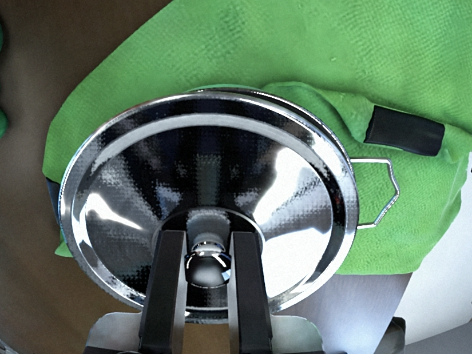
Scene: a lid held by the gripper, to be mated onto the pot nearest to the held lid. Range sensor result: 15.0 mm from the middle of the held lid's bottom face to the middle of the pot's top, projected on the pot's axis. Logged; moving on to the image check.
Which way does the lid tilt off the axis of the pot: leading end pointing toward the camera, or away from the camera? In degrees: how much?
0 degrees
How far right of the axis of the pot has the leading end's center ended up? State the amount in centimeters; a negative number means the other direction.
-0.6
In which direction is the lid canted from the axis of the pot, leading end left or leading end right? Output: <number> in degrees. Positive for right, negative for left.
0
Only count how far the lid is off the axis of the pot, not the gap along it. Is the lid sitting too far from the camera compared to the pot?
No
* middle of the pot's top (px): (226, 223)
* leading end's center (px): (208, 242)
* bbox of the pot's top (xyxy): [93, 87, 357, 300]
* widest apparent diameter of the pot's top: 264 px
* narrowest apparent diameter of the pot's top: 211 px
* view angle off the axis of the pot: 42 degrees
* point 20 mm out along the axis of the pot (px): (228, 265)
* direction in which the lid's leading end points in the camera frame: [-0.06, -0.61, 0.79]
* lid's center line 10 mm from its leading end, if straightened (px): (208, 266)
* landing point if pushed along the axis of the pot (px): (209, 212)
